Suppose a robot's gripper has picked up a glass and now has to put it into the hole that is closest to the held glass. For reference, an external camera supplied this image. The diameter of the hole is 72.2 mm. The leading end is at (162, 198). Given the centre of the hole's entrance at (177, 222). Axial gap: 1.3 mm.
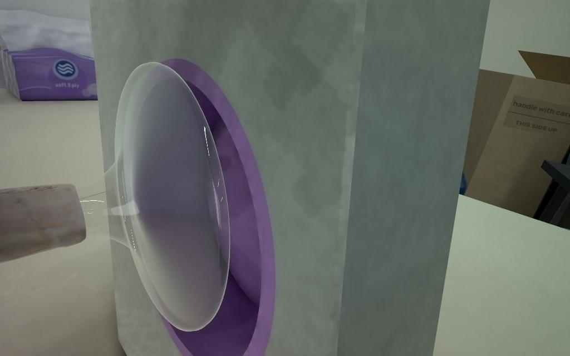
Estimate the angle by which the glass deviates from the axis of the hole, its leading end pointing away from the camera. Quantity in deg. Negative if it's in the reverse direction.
+0.2

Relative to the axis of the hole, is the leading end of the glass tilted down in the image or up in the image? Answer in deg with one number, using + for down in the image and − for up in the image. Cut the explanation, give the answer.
-0.5

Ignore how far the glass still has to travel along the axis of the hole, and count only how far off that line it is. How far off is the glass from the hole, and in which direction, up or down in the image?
7.0 mm up

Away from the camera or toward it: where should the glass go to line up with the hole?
Toward it
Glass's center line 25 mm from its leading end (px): (49, 217)
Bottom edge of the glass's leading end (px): (186, 326)
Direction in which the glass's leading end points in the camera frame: [0.76, -0.13, 0.64]
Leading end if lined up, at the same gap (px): (173, 223)
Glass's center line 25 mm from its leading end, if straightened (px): (49, 216)
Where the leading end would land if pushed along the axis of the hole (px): (167, 197)
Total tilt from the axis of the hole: 0.5°
